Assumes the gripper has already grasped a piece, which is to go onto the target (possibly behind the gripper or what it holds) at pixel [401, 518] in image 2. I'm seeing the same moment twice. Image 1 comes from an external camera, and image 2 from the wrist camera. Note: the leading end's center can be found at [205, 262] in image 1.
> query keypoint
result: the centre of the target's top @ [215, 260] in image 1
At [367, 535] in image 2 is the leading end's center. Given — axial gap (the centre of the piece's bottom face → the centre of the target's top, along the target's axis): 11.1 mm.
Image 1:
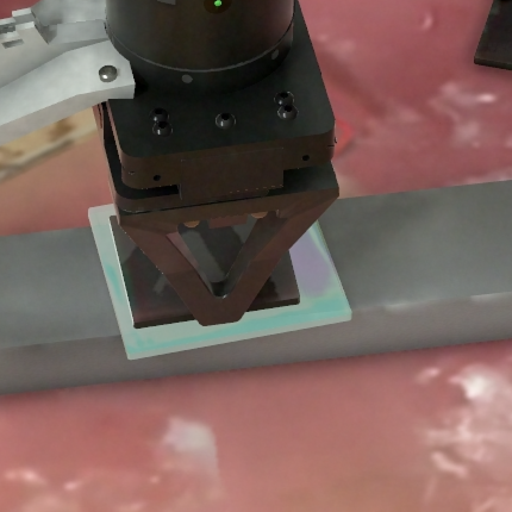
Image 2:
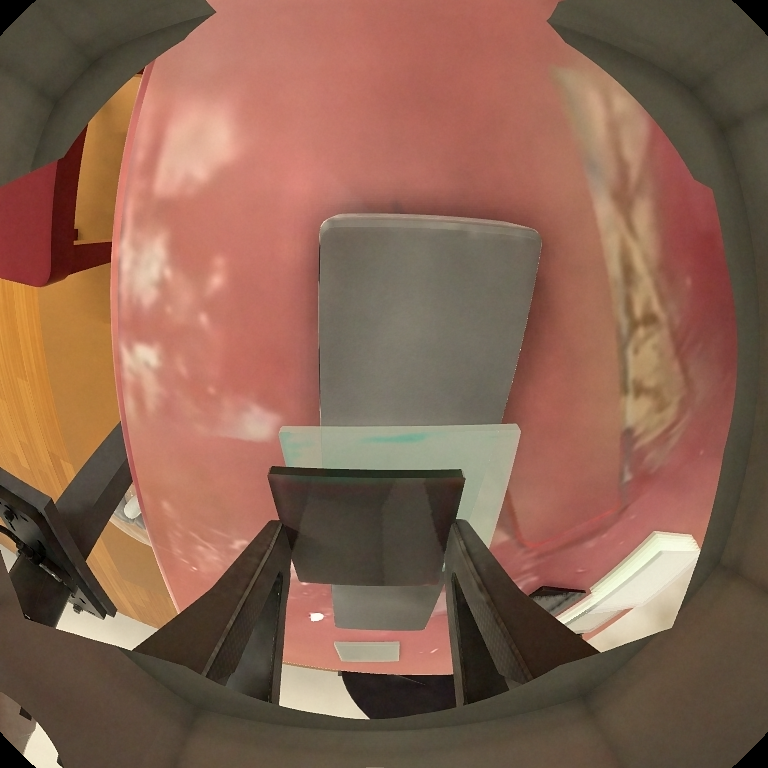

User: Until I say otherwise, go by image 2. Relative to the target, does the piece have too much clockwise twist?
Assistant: Yes.
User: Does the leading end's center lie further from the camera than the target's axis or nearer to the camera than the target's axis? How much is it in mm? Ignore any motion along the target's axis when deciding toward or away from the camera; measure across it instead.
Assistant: 6.0 mm nearer
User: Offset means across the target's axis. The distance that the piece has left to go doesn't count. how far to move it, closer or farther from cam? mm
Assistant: farther, 6.0 mm
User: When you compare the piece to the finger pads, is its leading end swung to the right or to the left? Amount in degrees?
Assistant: 0 degrees
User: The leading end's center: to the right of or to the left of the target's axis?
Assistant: Left
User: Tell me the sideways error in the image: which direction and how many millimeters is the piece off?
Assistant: Left, 11.0 mm
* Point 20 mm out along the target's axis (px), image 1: [215, 217]
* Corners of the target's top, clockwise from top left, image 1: [82, 207], [299, 170], [353, 314], [128, 354]
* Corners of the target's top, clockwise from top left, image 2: [277, 432], [524, 424], [482, 567], [316, 574]
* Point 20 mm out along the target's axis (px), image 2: [405, 569]
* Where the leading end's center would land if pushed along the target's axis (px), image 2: [367, 508]
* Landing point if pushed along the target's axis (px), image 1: [205, 286]
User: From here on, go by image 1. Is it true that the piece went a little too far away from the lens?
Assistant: No
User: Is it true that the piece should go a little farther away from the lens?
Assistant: Yes
